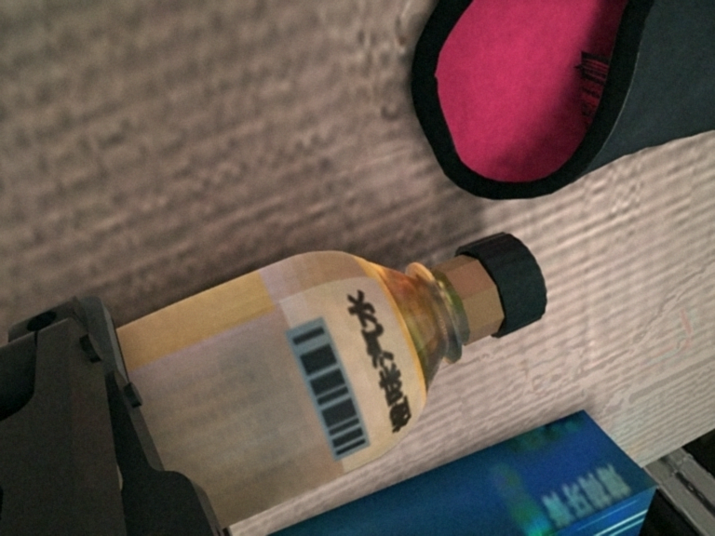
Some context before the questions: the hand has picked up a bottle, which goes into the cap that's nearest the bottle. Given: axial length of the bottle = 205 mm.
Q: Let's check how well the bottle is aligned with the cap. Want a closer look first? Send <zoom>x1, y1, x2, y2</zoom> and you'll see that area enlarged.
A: <zoom>240, 50, 650, 460</zoom>
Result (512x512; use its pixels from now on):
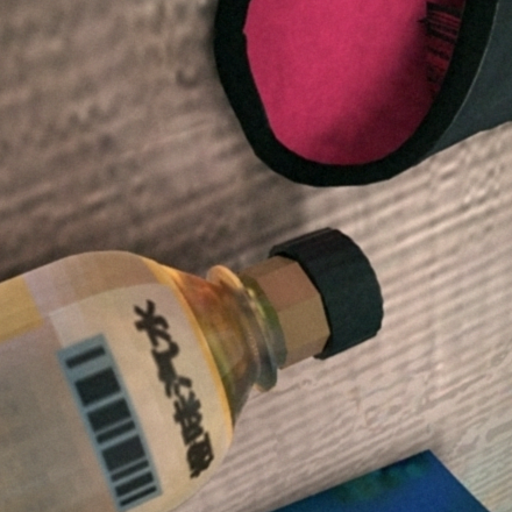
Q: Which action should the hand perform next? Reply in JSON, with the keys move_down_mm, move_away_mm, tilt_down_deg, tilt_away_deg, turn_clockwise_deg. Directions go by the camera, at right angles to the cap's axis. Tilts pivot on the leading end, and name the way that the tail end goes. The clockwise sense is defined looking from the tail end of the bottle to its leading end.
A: {"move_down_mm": -0.3, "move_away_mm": 2.4, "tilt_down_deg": -1, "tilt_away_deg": 1, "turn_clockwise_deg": 0}
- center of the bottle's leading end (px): (299, 303)
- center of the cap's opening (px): (298, 302)
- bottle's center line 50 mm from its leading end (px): (115, 381)
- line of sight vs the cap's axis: 68.1°
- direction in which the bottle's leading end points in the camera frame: [0.91, -0.36, 0.21]
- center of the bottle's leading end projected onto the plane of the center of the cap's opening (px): (301, 302)
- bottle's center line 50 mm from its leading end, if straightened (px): (114, 378)
